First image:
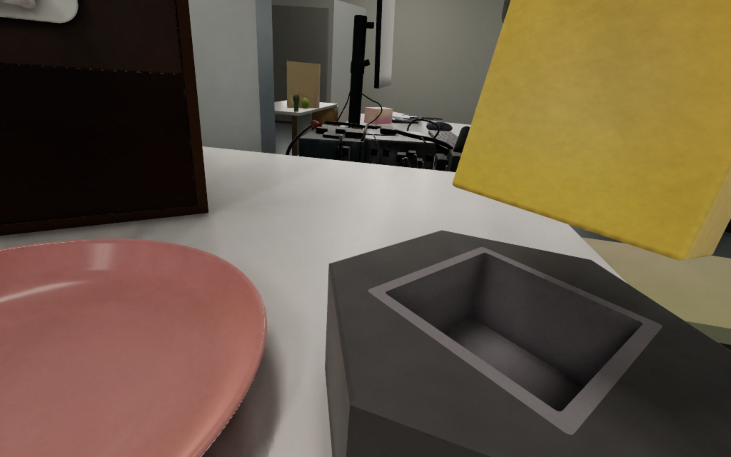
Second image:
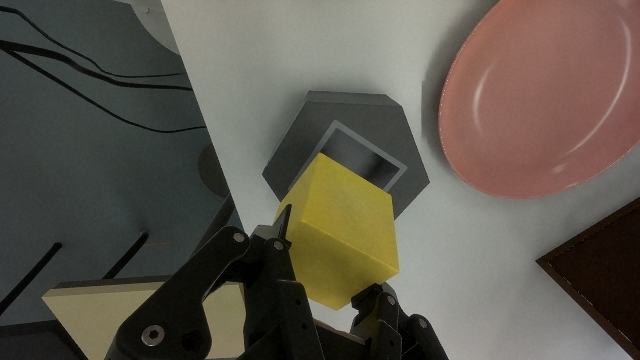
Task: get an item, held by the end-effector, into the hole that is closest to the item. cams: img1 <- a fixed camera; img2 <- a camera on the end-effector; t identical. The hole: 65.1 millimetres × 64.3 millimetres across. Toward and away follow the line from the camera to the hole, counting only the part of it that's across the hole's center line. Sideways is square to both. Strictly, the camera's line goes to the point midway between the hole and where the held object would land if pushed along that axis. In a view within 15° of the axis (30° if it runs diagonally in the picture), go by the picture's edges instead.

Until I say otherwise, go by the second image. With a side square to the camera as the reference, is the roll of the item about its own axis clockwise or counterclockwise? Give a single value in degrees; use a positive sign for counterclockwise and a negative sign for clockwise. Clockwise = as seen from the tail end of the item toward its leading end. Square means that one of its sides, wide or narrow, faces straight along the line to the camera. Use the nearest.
-27.4
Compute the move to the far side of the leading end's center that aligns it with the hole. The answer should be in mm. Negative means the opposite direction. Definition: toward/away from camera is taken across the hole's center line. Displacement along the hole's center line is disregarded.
2.6
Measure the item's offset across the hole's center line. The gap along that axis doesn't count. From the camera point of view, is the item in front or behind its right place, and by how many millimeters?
In front, 2.6 mm
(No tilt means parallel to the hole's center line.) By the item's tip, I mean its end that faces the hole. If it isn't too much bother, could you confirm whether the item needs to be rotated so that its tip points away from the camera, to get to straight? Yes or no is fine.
Yes
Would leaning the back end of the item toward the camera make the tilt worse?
No
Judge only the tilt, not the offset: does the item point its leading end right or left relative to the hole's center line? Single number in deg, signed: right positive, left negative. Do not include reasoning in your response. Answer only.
9.4
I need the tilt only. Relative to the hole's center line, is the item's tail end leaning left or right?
Left
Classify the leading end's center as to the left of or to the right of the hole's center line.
Left
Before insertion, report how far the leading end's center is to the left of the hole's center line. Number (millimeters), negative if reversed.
12.8
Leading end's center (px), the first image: [579, 221]
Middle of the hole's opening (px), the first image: [510, 307]
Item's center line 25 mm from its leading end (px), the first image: [612, 141]
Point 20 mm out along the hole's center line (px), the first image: [523, 257]
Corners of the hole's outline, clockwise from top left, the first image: [384, 292], [484, 252], [643, 323], [559, 413]
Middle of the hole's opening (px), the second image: [346, 178]
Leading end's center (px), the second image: [332, 199]
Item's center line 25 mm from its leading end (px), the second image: [329, 224]
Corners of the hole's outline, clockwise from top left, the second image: [336, 127], [400, 168], [354, 222], [294, 188]
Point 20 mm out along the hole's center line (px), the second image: [348, 189]
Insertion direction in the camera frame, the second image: [0.00, -0.44, 0.90]
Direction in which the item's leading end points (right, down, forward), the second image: [0.14, -0.61, 0.78]
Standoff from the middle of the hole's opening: 36.0 mm
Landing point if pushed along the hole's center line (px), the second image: [331, 178]
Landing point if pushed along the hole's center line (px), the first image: [550, 317]
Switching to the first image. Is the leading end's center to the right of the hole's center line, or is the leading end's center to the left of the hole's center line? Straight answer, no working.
Right
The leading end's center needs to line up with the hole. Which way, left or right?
Left
